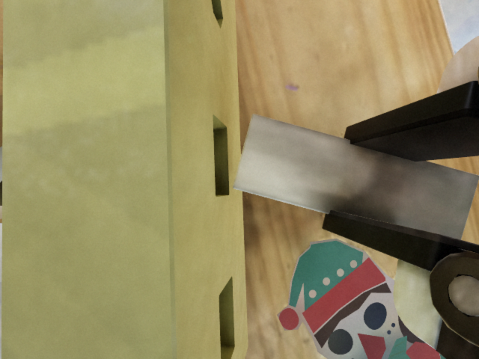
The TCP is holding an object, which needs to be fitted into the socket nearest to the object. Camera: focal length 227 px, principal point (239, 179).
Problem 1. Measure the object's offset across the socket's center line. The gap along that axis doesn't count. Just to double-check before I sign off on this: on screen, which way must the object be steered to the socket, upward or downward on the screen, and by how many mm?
Downward, 1.4 mm

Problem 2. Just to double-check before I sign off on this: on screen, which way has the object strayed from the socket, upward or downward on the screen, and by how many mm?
Upward, 1.4 mm

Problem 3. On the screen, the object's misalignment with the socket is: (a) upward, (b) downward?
(a) upward

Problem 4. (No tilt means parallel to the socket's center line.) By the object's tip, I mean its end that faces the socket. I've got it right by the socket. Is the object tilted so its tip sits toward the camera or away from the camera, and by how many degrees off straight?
Tip toward the camera, 11°

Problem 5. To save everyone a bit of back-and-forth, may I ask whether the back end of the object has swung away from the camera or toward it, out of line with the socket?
Away

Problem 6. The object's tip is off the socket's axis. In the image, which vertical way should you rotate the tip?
Down

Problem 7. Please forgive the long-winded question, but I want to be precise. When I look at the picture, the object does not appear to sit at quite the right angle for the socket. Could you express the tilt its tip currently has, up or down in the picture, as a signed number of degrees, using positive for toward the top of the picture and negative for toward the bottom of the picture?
+19°
